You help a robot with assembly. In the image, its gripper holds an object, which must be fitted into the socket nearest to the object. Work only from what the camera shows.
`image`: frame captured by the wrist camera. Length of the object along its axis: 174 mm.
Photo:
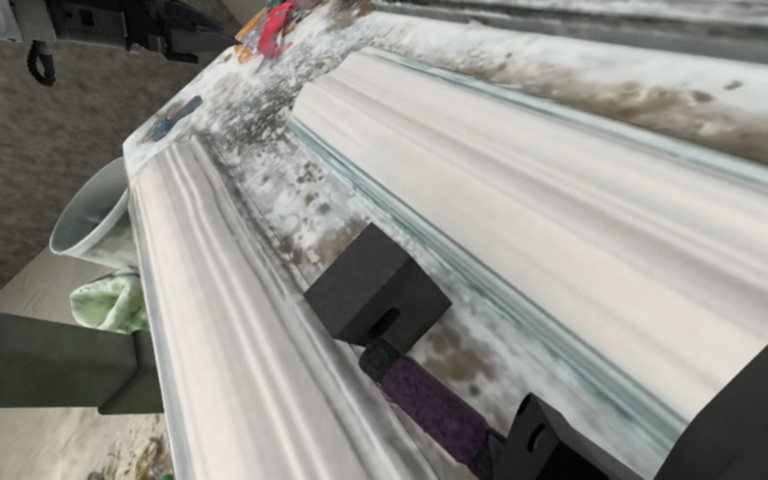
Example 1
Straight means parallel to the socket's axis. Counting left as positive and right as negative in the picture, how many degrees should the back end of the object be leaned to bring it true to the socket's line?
10°
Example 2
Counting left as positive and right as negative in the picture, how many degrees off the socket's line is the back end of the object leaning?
-10°
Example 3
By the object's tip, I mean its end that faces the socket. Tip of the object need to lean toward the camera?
No
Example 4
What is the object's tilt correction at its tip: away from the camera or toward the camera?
The tip needs 8° away from the camera.
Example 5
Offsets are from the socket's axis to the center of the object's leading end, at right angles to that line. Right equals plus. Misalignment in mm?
-14.0 mm
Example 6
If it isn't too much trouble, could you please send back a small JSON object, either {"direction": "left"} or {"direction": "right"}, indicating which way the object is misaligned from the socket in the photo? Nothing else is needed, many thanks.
{"direction": "left"}
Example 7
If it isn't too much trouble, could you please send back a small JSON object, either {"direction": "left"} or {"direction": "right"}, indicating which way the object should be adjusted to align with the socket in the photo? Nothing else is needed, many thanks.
{"direction": "right"}
